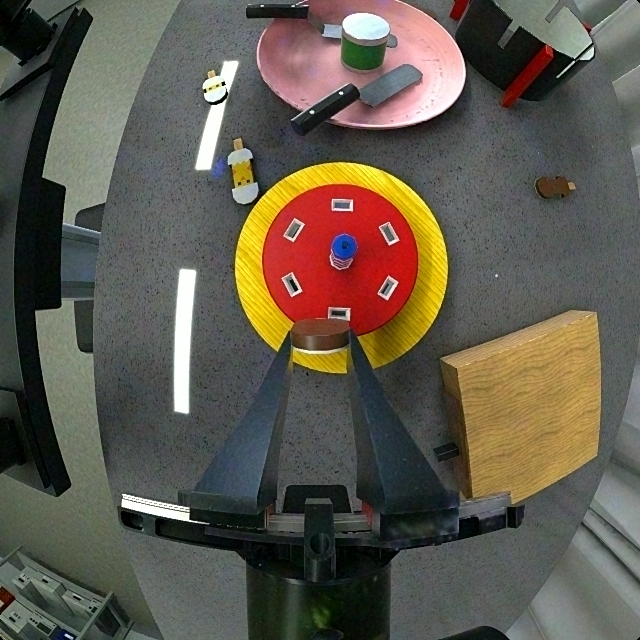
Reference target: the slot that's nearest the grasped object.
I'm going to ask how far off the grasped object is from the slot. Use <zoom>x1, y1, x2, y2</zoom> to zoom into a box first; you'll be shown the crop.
<zoom>270, 280, 370, 380</zoom>
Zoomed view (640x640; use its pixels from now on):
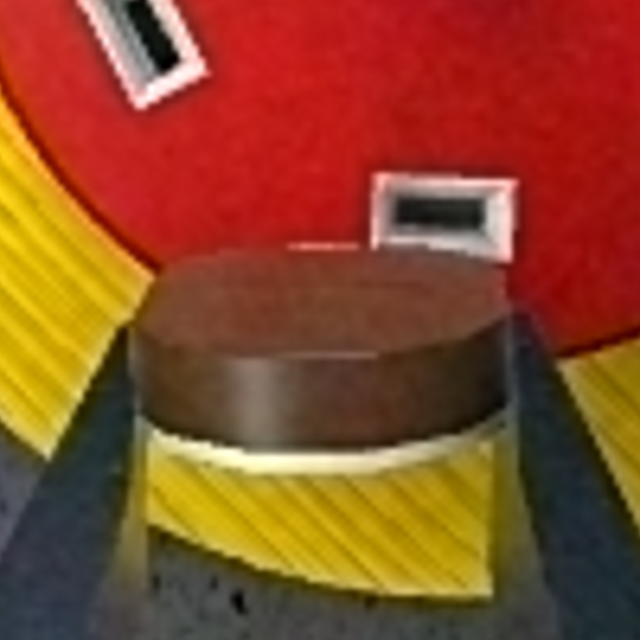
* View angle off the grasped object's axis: 12 degrees
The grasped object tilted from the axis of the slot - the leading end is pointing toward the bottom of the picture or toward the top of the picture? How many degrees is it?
8 degrees up
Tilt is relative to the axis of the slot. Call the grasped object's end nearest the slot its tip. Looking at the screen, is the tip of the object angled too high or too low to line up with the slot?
Too high
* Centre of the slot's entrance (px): (443, 217)
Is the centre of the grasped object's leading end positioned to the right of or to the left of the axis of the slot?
Left
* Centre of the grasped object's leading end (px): (339, 252)
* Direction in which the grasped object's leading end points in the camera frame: [0.04, -0.21, 0.98]
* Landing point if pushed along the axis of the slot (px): (344, 233)
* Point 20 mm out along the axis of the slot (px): (451, 229)
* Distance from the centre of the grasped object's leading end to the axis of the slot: 10 mm
